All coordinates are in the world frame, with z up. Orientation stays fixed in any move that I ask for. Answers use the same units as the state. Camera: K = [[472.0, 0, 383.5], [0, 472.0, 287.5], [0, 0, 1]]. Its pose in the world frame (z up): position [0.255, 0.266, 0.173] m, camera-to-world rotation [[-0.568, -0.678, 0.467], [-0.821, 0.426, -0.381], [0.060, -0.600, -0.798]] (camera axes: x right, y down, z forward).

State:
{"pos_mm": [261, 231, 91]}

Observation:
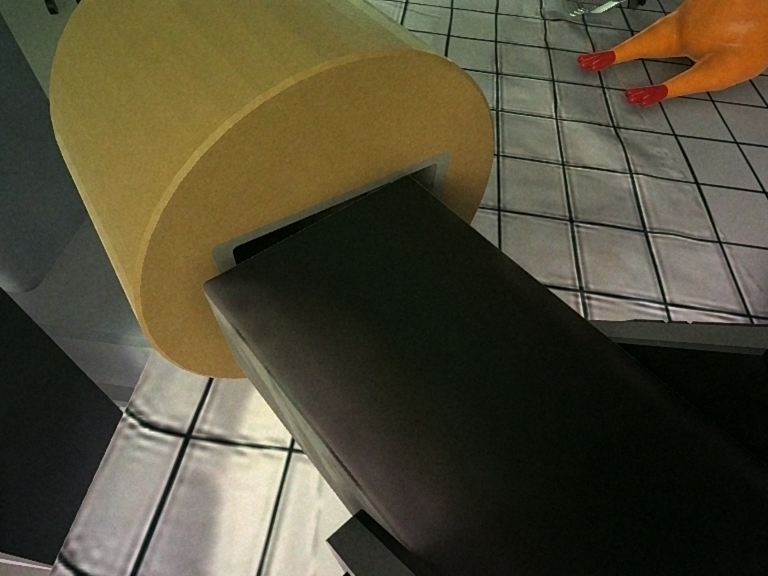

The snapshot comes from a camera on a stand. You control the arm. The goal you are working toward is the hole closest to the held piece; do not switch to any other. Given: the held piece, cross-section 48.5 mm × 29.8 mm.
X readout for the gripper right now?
261
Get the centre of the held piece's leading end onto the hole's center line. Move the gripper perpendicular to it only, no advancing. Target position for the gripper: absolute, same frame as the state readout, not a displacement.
[261, 222, 88]
